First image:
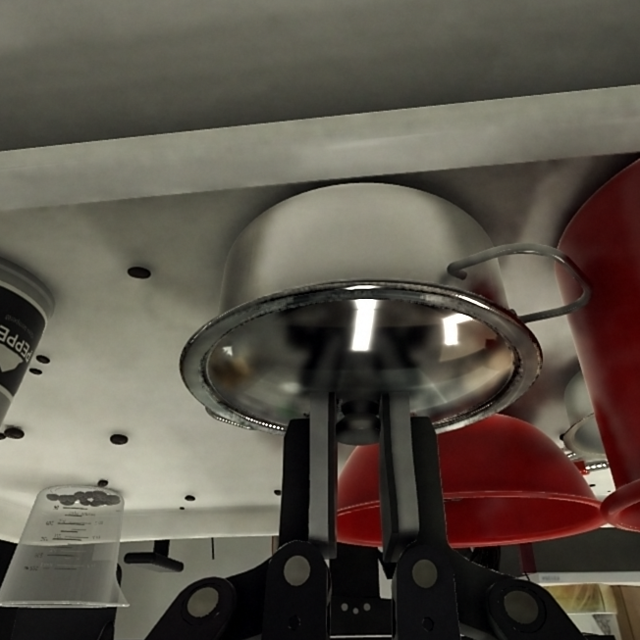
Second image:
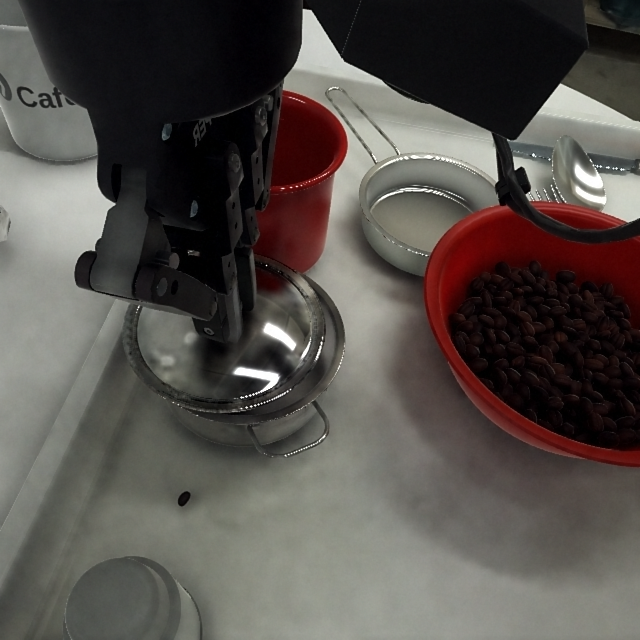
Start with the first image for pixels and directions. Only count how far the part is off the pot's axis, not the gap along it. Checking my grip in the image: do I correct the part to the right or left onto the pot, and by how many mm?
Right, 1.4 mm

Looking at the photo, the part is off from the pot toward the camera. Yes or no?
Yes

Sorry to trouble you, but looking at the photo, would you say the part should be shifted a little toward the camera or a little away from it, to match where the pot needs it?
away

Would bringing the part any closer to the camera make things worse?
Yes
